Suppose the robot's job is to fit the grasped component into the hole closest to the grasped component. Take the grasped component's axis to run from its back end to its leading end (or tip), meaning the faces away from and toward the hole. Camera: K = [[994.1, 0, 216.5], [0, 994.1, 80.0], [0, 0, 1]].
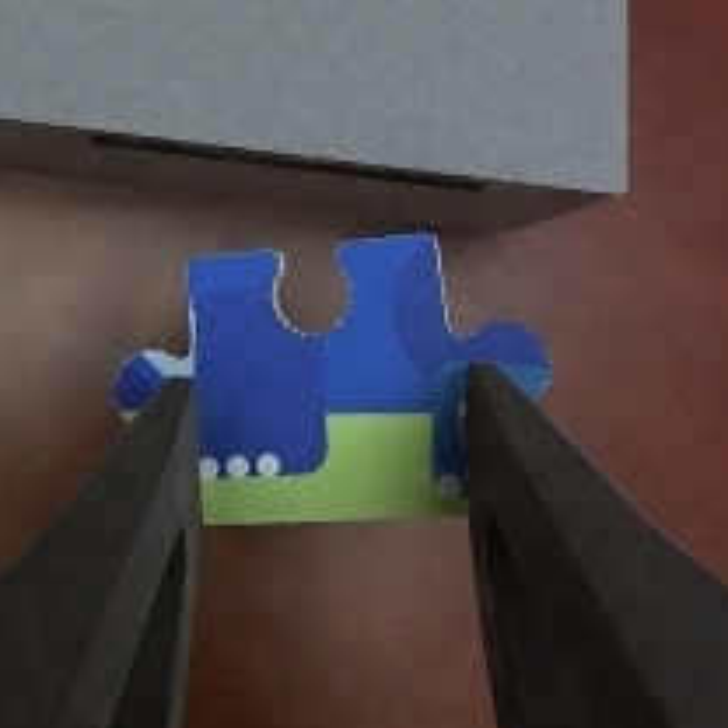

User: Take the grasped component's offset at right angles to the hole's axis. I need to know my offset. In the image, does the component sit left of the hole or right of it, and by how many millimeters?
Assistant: Right of it, 3.4 mm

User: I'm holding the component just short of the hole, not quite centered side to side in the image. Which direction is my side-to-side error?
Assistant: Rightward.

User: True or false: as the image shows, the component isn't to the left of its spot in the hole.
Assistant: True

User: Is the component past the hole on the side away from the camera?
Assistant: No

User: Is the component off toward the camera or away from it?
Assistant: toward

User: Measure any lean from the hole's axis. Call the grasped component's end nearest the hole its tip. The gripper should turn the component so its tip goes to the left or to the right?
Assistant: So the tip goes to the right.
